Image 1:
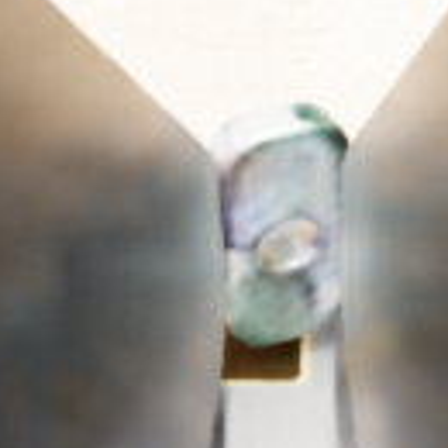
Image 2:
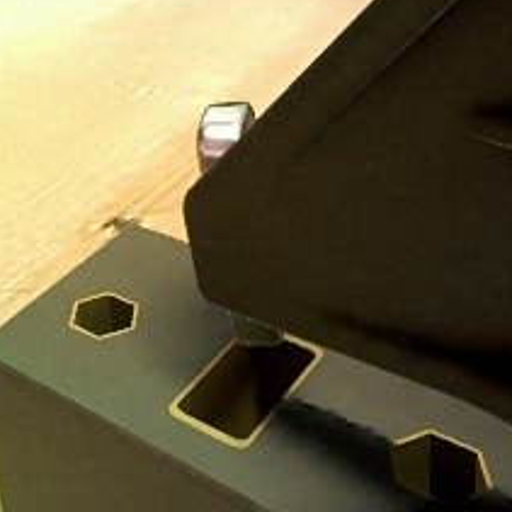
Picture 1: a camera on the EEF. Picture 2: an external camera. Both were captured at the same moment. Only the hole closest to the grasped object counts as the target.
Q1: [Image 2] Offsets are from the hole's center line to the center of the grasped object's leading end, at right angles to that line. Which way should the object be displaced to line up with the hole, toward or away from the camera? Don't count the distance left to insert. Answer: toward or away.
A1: toward
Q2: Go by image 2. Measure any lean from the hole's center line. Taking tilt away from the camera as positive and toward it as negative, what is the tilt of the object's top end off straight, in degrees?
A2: +5°
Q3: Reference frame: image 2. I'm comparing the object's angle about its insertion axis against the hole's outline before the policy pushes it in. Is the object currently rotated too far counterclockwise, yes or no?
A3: Yes.
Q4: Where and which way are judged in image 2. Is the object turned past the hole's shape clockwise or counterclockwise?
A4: counterclockwise
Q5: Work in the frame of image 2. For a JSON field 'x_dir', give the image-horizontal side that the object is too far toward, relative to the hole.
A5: right
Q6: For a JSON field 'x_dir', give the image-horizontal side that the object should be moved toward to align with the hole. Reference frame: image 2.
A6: left
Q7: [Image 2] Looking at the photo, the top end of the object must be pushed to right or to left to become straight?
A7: right
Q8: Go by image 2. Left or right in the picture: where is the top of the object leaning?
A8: Left
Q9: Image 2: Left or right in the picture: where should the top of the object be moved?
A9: Right
